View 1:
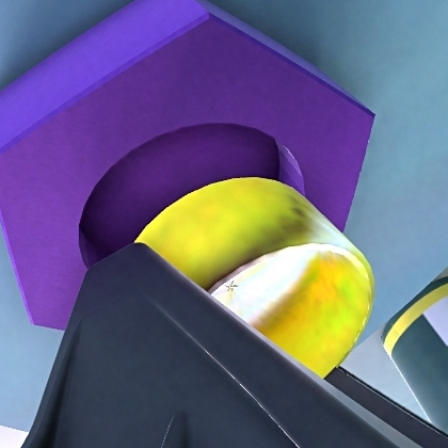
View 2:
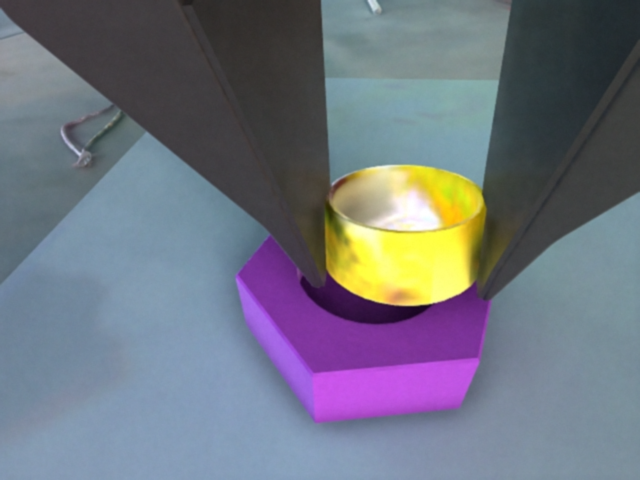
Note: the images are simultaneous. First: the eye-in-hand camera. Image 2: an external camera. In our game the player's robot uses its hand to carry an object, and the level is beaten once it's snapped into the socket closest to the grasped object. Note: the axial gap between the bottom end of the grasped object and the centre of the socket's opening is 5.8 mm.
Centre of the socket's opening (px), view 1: (197, 228)
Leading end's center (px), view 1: (224, 277)
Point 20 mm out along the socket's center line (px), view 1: (239, 318)
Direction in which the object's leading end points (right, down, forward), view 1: [-0.38, -0.40, 0.83]
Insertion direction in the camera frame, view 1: [-0.30, -0.55, 0.78]
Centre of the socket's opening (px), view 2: (370, 263)
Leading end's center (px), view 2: (399, 257)
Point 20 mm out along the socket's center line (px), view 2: (375, 204)
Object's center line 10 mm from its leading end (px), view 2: (401, 223)
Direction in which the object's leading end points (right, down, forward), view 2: [0.05, 0.85, 0.53]
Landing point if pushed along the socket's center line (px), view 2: (397, 273)
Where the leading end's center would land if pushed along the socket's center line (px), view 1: (213, 254)
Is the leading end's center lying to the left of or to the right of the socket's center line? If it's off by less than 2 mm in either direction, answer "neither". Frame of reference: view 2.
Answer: Right
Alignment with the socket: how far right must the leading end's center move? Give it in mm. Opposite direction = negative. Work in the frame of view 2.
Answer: -7
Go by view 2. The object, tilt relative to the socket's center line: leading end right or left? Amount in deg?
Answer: 3.8° right
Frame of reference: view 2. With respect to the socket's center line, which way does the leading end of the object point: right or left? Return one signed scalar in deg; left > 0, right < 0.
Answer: -3.8
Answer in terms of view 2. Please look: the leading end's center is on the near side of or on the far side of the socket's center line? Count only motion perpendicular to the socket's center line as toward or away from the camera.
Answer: Near side
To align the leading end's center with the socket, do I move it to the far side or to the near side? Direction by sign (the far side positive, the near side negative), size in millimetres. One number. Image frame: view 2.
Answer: +2
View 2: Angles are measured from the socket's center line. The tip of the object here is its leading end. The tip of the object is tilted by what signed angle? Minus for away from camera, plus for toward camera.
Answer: +9.5°
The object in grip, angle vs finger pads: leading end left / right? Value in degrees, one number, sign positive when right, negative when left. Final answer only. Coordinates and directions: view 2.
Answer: -0.6
